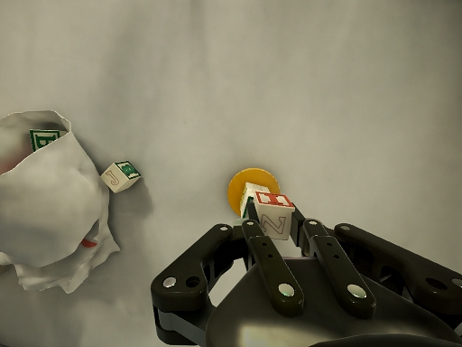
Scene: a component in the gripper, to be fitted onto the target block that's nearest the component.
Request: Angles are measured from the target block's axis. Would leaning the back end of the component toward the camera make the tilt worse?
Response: No
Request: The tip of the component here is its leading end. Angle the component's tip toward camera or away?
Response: away
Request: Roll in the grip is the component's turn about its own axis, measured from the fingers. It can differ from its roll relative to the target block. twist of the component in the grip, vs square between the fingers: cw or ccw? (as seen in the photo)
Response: cw
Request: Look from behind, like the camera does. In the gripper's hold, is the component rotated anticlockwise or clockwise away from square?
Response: It's rotated clockwise by 8 degrees.
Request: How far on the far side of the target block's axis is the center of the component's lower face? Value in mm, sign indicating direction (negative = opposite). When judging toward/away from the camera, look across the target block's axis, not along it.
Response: -5
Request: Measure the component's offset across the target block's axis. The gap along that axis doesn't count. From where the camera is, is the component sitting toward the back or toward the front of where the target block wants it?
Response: front
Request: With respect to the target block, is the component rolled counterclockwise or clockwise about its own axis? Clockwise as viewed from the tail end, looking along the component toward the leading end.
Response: Counterclockwise
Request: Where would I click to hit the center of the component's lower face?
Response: [267, 207]
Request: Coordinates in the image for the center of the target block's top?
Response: [258, 213]
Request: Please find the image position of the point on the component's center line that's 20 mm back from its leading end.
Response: [271, 216]
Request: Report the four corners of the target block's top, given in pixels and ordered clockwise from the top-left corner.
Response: [248, 195], [277, 203], [268, 230], [240, 222]
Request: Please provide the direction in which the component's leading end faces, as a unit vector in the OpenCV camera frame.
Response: [0.03, -0.23, 0.97]
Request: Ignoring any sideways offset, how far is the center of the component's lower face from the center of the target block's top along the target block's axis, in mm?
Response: 4 mm
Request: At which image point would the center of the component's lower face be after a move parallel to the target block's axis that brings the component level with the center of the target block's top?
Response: [267, 206]
